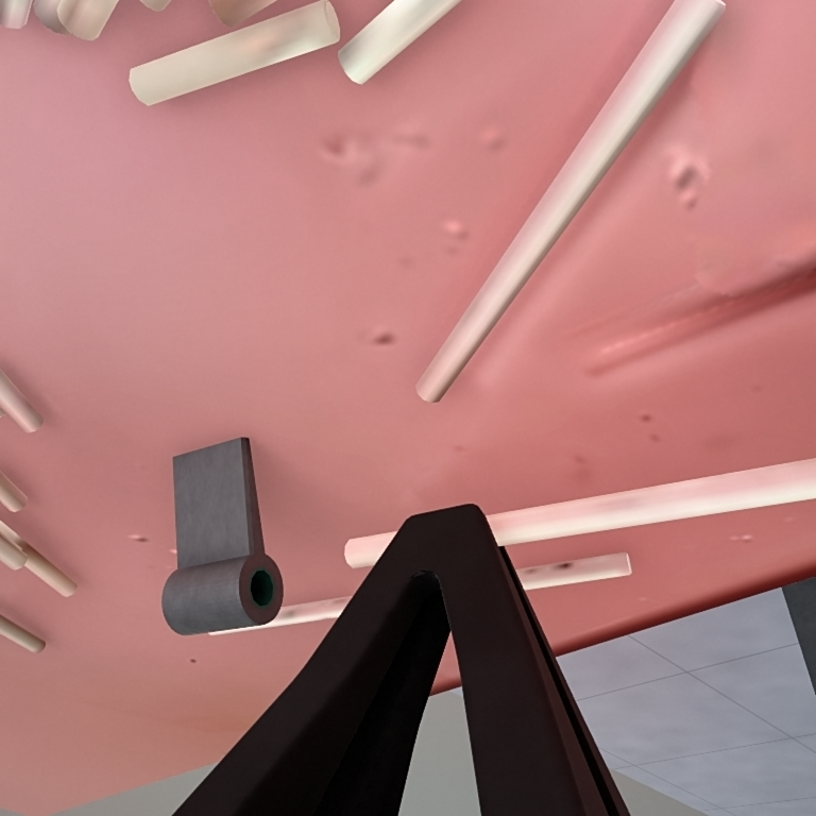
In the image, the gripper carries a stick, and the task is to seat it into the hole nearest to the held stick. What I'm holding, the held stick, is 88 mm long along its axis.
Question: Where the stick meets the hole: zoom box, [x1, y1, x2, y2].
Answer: [150, 420, 400, 670]
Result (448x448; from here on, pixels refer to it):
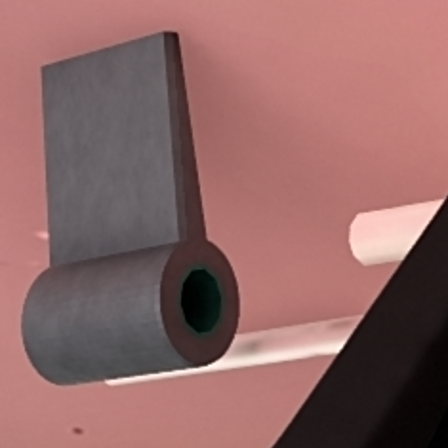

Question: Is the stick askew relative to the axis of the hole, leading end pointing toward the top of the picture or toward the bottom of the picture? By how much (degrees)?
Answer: 1° up

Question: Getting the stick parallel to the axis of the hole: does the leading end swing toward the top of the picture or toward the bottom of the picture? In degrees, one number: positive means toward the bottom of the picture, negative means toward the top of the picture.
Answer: 1

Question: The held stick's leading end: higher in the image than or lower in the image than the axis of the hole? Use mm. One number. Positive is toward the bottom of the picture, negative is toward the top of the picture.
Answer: -3.6

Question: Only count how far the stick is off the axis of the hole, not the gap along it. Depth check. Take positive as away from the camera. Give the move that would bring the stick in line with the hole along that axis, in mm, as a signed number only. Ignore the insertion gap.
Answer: +2.3

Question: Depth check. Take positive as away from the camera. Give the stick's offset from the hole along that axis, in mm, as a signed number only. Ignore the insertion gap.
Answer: -2.3

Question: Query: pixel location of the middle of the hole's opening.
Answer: (201, 300)

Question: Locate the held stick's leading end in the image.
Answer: (362, 239)

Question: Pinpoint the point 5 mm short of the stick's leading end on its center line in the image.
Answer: (401, 233)

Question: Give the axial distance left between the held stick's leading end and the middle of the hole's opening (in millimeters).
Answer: 24.3

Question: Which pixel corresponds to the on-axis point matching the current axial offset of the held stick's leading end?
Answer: (377, 271)

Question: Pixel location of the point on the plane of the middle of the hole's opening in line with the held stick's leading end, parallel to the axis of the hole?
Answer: (185, 271)

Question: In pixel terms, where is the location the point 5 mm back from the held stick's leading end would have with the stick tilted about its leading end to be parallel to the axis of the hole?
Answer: (401, 232)
